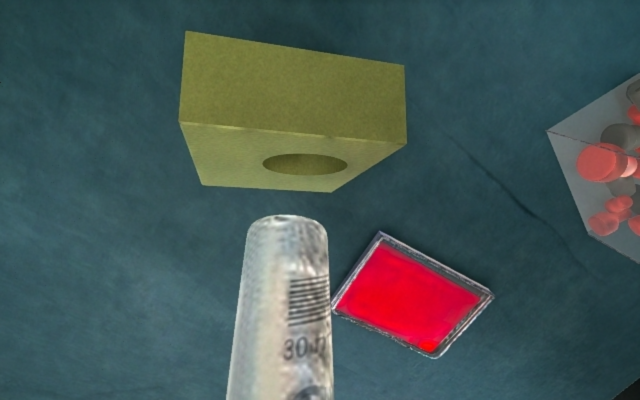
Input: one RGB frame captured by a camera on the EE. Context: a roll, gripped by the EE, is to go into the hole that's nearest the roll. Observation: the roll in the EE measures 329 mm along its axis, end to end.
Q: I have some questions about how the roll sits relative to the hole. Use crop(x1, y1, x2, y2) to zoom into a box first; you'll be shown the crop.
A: crop(100, 30, 470, 400)
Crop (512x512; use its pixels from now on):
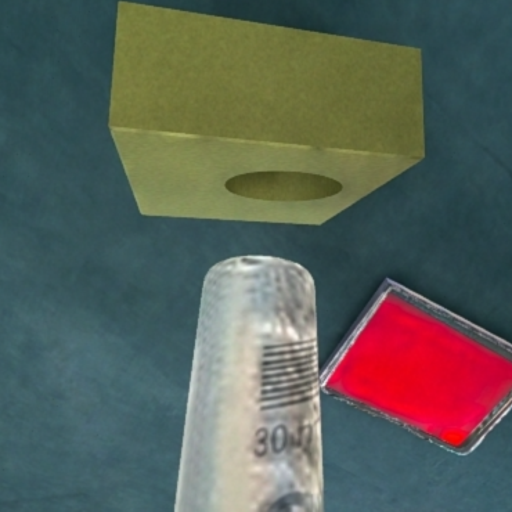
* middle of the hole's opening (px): (283, 187)
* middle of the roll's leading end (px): (259, 279)
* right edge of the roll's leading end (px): (313, 280)
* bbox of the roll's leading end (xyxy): [206, 253, 313, 301]
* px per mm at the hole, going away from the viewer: 0.8
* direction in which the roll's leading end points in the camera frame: [-0.01, -0.85, 0.53]
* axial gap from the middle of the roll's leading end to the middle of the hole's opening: 29 mm
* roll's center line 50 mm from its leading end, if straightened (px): (255, 442)
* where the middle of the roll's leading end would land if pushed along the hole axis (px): (261, 192)

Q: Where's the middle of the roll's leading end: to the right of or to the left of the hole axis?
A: left

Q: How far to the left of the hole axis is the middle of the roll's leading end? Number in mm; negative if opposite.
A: +7

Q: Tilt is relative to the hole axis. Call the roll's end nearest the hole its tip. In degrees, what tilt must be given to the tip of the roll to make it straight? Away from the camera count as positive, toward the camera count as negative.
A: -23°

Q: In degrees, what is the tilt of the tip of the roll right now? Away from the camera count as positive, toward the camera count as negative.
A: +23°

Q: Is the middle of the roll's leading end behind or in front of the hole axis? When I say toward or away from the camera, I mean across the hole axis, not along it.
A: behind

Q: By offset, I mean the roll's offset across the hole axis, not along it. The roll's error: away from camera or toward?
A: Away from the camera.
